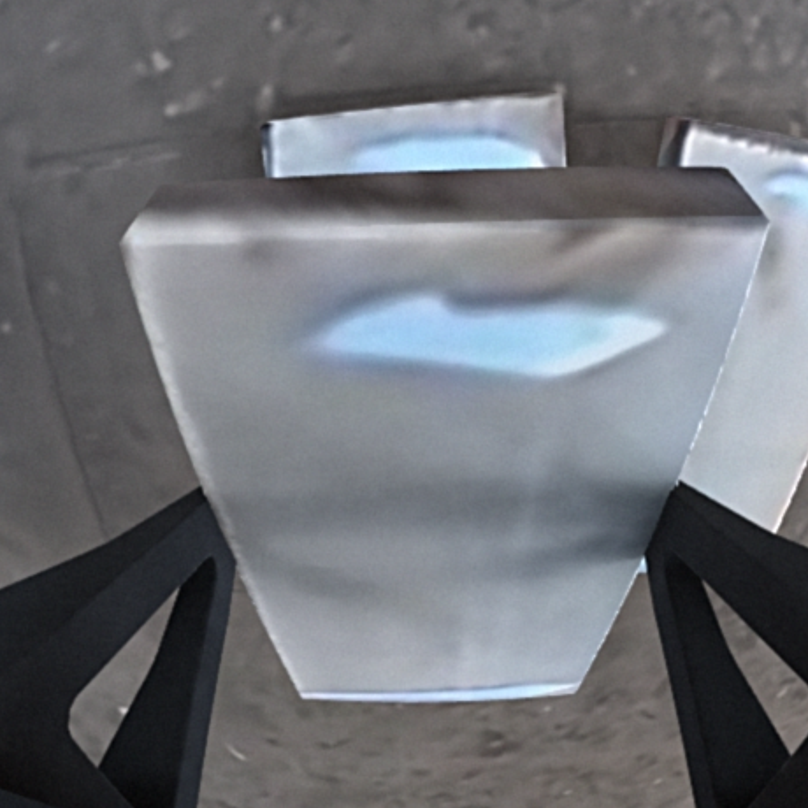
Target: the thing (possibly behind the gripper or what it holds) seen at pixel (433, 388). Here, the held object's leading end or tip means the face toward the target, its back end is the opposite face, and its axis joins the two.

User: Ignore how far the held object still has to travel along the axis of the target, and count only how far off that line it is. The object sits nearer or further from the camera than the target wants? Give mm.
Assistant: Nearer, 2.4 mm.
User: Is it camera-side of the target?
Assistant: Yes.
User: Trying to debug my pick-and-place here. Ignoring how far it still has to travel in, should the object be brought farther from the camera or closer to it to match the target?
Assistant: Farther
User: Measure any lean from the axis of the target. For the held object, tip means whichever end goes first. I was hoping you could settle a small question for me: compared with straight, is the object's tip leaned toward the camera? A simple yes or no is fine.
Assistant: Yes
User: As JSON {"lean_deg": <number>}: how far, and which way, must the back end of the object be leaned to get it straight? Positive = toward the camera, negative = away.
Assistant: {"lean_deg": 17}
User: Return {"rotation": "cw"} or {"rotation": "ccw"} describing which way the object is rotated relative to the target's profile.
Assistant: {"rotation": "cw"}
